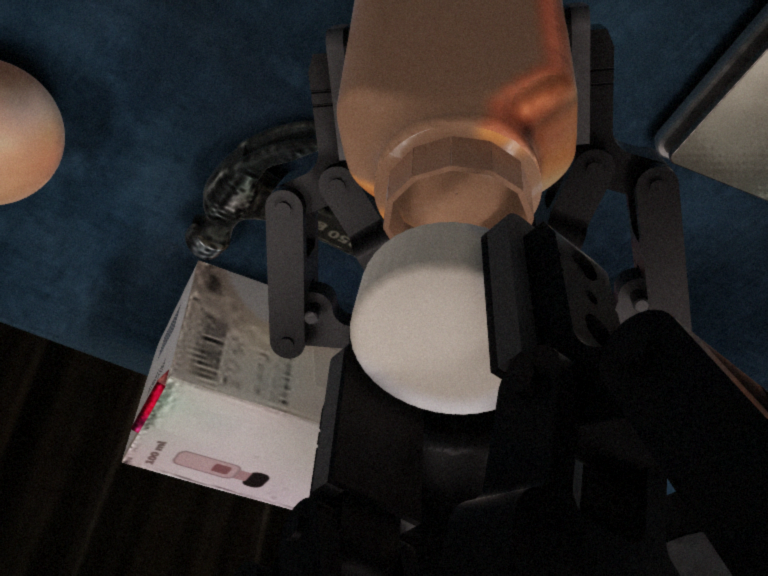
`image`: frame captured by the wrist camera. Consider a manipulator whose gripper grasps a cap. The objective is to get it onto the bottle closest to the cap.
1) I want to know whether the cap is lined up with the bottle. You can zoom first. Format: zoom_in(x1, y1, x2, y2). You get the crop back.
zoom_in(260, 80, 640, 460)
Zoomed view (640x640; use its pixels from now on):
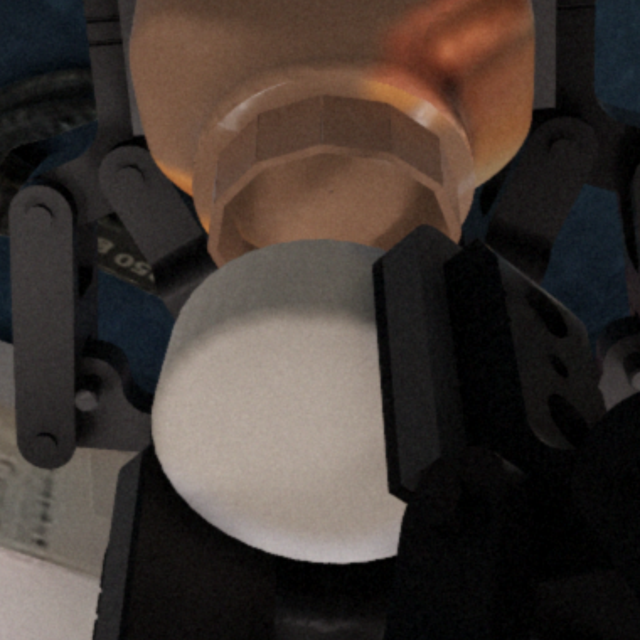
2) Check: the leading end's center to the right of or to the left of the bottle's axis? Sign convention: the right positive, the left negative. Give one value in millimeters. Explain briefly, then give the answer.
Leading end at [328, 370], bottle at [332, 241]
Gap along the axis ≈ 24.1 mm
Pushed straight on, it lands at [328, 239]
Its miss has a component of 3.8 px to the left
Scale that way ≈ 7.17 px/mm
Offset = 3.8 / 7.17 = 0.5 mm
Final answer: -0.5
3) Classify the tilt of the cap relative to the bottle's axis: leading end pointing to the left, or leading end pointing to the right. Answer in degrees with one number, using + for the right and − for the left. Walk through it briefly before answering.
Leading end at [328, 370]
10 mm back along its center line: [321, 421]
If it were straight, that would be at [327, 432]
The difference has a component of 6.2 px to the left
At about 8.2 px/mm, that's 6.2 / 8.2 = 0.8 mm
Its back end leans asin(0.8 / 10) = 5° that way, so its leading end points to the right
Final answer: 5
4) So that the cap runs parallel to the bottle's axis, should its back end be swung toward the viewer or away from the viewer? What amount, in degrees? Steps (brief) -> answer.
If it were straight, the cap would be seen about 50° from end-on
It's seen about 39° from end-on
Its back end leans 50 - 39 = 11° toward the viewer, so its leading end points away from the viewer
Final answer: away, 11°
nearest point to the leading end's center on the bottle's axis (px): [332, 373]
